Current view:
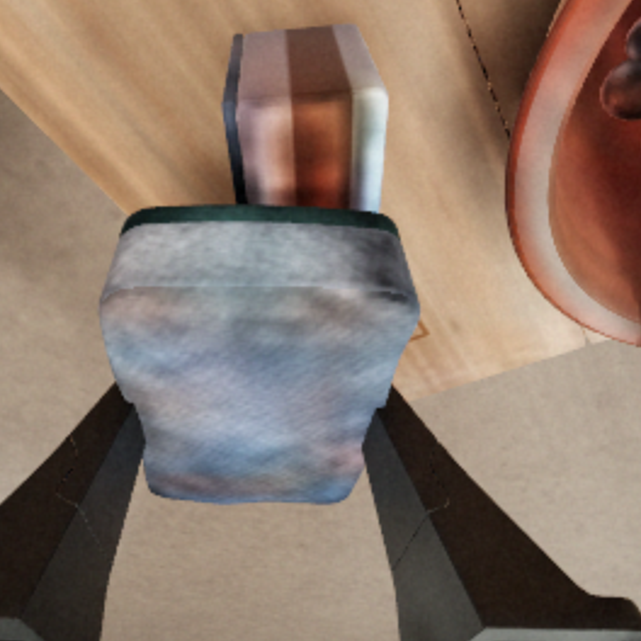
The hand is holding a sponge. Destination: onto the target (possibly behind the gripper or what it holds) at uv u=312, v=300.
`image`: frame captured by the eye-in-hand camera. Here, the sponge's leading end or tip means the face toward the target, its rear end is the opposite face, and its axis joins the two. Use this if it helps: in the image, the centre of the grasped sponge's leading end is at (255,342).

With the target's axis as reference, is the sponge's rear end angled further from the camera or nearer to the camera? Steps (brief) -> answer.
If it were straight, the sponge would be seen about 51° from end-on
It's seen about 54° from end-on
Its rear end leans 54 - 51 = 3° further from the camera, so its leading end points nearer to the camera
Final answer: Further
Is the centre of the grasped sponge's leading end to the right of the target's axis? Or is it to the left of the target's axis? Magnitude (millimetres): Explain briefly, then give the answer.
Leading end at (255,342), target at (312,300)
Gap along the axis ≈ 14.6 mm
Pushed straight on, it lands at (256,306)
Its miss has a component of 56.0 px to the left
Scale that way ≈ 3.12 px/mm
Offset = 56.0 / 3.12 = 17.9 mm
Final answer: 17.9 mm left
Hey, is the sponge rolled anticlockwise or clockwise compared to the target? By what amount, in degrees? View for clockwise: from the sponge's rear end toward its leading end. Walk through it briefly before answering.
Across its leading end, its midline runs from (144,339) to (365,344)
Matched to the target, that would run from (147,347) to (367,336)
So it's rolled about 7° clockwise
Final answer: 7° clockwise
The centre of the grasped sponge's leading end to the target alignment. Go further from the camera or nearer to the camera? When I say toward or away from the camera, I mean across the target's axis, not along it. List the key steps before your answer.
Leading end at (255,342), target at (312,300)
Gap along the axis ≈ 14.6 mm
Pushed straight on, it lands at (256,306)
Its miss has a component of 4.9 px further from the camera
Scale that way ≈ 2.15 px/mm
Offset = 4.9 / 2.15 = 2.3 mm
Final answer: Nearer
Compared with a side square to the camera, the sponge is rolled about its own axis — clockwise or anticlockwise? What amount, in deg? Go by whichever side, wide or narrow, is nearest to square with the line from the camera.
0°
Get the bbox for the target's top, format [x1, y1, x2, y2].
[218, 89, 391, 419]
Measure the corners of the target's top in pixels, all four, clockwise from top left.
(218,103), (391,89), (367,416), (267,419)
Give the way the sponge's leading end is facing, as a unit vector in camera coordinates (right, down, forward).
[0.01, -0.67, 0.74]
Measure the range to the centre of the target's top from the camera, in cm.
16.4 cm
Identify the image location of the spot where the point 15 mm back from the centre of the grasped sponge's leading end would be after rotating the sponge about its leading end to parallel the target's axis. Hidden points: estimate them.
(254,384)
